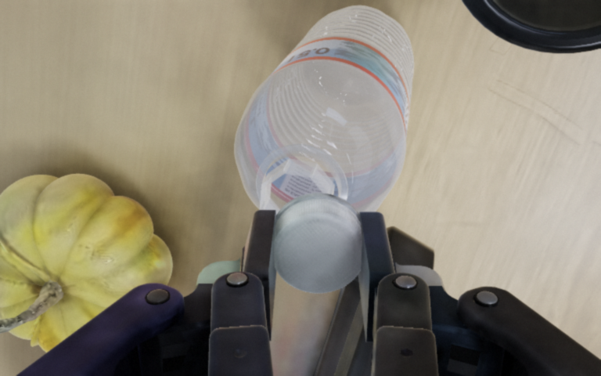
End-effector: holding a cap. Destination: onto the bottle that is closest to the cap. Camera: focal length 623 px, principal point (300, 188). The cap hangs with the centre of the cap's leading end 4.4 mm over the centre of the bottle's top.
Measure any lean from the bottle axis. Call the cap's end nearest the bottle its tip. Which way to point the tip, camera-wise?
Toward the camera.

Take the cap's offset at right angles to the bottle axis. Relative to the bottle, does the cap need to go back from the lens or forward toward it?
Forward toward the lens, 4.8 mm.

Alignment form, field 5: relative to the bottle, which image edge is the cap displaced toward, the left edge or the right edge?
Right edge

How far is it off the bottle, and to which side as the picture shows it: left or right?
10.3 mm to the right

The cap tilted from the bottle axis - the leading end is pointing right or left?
Left

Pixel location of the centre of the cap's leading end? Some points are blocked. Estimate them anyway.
(317, 234)

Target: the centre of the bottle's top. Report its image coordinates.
(294, 203)

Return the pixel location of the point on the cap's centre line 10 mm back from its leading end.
(318, 251)

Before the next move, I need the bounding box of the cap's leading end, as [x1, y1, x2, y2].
[271, 192, 364, 274]

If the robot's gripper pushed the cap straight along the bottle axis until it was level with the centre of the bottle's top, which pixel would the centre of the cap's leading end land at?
(320, 227)

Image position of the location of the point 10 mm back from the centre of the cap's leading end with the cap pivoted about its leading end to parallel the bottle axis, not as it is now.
(312, 251)
